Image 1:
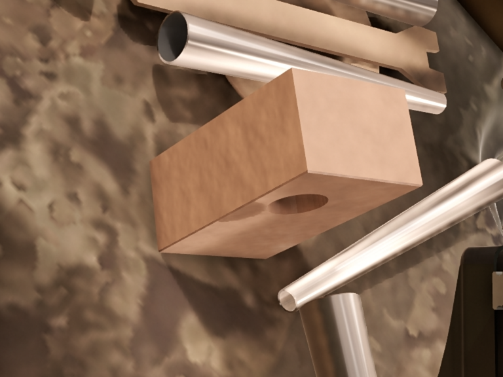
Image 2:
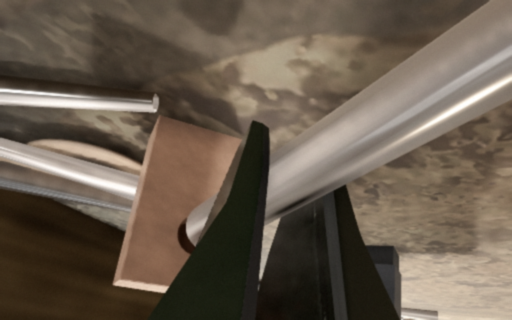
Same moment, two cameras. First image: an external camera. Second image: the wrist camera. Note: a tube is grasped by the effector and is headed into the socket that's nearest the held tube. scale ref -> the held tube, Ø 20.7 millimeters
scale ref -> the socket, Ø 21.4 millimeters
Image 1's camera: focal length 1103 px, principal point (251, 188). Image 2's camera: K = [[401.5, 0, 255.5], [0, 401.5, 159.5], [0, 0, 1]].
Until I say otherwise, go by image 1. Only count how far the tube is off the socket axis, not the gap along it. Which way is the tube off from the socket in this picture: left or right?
right

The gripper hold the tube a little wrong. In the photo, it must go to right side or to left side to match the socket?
Left side

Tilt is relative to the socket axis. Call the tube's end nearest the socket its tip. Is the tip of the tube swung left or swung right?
It's swung left.
